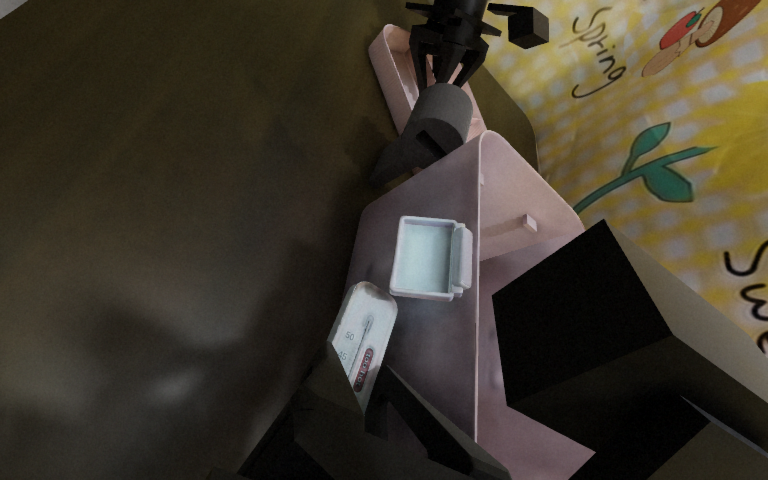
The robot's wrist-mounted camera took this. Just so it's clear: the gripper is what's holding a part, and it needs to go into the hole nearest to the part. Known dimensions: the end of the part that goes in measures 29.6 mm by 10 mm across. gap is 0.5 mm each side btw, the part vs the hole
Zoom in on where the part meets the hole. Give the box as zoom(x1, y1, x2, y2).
zoom(230, 30, 640, 440)
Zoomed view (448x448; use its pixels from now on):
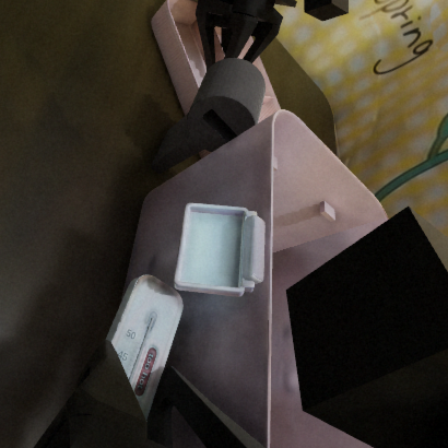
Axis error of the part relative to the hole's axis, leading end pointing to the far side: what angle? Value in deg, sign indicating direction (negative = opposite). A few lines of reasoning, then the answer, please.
If it were straight, the part would be seen about 62° from end-on
It's seen about 65° from end-on
Its back end leans 65 - 62 = 3° to the far side, so its leading end points to the near side
Answer: -3
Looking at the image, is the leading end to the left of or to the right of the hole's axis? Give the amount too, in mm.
Left, 3.3 mm
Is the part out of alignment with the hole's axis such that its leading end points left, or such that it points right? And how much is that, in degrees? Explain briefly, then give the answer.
Leading end at [160, 284]
30 mm back along its center line: [139, 340]
If it were straight, that would be at [141, 339]
The difference has a component of 1.3 px left
At about 2.17 px/mm, that's 1.3 / 2.17 = 0.6 mm
Its back end leans asin(0.6 / 30) = 1° that way, so its leading end points right
Answer: Right, 1°
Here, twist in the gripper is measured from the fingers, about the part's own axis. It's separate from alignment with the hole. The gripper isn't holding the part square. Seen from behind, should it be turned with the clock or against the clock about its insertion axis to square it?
It should be turned against the clock.
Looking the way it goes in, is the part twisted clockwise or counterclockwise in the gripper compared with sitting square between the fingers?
It's twisted clockwise in the gripper.
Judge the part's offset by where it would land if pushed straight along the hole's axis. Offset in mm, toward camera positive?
5.0 mm
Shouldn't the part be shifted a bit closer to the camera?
No
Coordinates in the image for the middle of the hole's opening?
[220, 127]
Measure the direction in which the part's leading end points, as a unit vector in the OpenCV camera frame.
[0.31, -0.78, 0.54]
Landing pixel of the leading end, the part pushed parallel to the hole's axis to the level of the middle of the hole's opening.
[218, 120]
